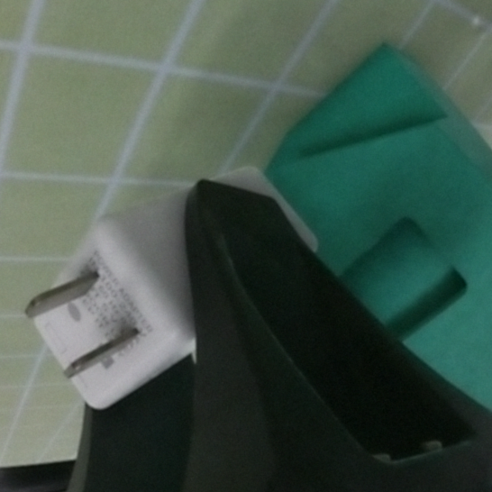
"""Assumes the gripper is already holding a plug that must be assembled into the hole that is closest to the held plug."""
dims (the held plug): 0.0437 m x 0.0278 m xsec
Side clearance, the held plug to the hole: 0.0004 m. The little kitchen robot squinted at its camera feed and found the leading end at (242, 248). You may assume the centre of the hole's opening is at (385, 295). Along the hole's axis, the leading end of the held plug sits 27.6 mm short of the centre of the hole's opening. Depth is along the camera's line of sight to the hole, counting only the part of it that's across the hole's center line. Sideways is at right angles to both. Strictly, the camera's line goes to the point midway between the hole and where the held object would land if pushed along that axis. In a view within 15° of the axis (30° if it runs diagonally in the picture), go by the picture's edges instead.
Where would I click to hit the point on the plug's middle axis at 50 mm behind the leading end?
(103, 322)

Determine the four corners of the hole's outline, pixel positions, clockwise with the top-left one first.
(309, 299), (406, 211), (472, 288), (364, 367)

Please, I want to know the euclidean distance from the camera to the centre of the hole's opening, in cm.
15.8 cm

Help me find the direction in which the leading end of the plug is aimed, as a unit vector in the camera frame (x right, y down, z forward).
[0.58, -0.14, 0.80]

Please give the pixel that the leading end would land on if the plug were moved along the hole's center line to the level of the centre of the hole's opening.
(294, 225)

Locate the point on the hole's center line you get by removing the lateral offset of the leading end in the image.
(345, 334)

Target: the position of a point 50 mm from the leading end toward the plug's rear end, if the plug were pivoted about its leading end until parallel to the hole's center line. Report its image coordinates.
(96, 309)

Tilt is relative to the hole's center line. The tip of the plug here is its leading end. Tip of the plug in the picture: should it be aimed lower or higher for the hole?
lower

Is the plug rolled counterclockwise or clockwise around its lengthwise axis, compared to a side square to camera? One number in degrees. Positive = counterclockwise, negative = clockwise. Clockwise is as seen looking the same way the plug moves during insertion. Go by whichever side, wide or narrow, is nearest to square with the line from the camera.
12

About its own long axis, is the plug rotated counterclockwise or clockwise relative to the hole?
Clockwise

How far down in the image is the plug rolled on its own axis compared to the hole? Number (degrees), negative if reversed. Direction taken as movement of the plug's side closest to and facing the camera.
2

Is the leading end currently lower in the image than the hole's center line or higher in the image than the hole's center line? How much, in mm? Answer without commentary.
Higher, 33.3 mm

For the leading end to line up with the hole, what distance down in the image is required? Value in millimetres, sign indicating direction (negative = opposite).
33.3

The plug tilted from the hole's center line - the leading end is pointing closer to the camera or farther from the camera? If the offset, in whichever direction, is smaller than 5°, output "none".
none

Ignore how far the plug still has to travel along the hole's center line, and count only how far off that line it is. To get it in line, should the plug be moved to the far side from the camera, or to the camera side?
To the camera side, 13.1 mm.

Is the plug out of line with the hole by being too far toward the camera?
No
